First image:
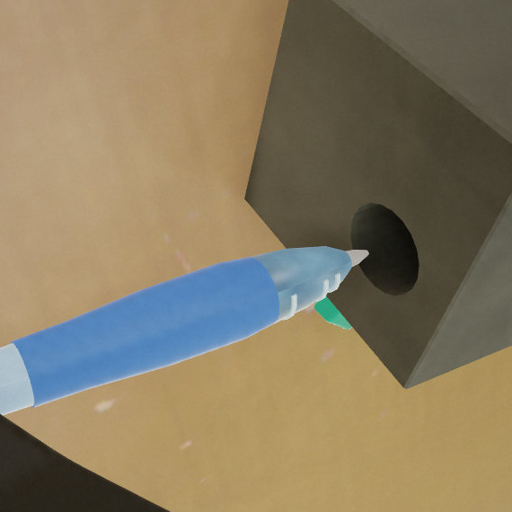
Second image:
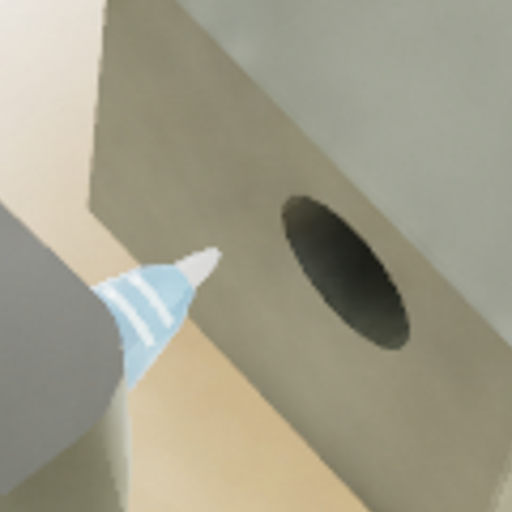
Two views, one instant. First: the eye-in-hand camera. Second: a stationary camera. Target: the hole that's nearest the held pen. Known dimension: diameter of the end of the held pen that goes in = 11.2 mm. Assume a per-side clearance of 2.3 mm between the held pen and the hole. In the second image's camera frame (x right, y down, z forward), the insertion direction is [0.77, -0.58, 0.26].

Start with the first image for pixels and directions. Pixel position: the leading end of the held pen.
(367, 252)

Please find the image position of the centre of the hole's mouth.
(383, 249)

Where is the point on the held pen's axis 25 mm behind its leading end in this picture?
(223, 303)

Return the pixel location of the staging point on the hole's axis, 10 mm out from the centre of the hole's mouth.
(332, 267)

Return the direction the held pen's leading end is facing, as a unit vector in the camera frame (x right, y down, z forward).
[0.92, -0.29, 0.25]

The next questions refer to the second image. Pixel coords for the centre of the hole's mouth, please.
(345, 272)

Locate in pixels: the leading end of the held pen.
(217, 252)

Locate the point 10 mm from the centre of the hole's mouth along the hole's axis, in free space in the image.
(255, 341)

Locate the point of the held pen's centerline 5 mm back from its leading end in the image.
(171, 287)

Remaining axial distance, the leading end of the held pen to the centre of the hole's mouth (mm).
8.5 mm

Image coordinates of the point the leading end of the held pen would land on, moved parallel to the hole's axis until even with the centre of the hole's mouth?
(294, 193)

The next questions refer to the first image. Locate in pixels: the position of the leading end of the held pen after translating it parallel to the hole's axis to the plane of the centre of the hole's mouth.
(412, 236)

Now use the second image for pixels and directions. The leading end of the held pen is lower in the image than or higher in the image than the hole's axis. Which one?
higher

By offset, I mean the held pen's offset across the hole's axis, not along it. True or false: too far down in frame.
False

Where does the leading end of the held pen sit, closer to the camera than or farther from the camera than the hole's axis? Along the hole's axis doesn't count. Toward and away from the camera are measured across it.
closer

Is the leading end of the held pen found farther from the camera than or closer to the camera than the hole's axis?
closer
